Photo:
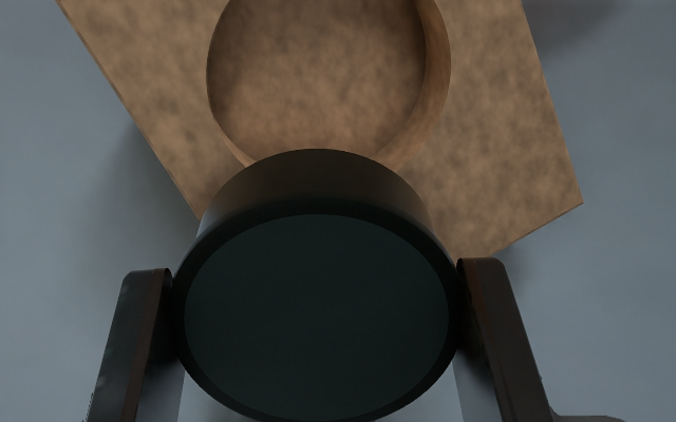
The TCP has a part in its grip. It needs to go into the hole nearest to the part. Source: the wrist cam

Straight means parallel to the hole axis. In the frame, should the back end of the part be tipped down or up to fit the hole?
up
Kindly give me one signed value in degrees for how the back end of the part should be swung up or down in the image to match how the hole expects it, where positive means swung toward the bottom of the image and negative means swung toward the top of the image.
-7°
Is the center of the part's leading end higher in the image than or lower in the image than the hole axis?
lower
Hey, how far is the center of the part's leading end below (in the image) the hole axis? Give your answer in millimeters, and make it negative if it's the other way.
31
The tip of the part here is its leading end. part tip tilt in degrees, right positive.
13
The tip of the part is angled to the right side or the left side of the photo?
It is angled to the right side.
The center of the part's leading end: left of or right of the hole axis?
left
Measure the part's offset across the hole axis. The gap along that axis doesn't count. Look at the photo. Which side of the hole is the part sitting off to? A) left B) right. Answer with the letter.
A
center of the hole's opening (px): (334, 78)
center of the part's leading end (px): (317, 256)
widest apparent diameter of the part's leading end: 239 px
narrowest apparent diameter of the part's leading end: 199 px
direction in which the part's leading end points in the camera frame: [-0.03, -0.50, 0.87]
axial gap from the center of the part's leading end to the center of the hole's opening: 7 mm
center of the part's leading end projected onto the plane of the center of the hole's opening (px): (308, 240)
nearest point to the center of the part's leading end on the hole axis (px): (344, 87)
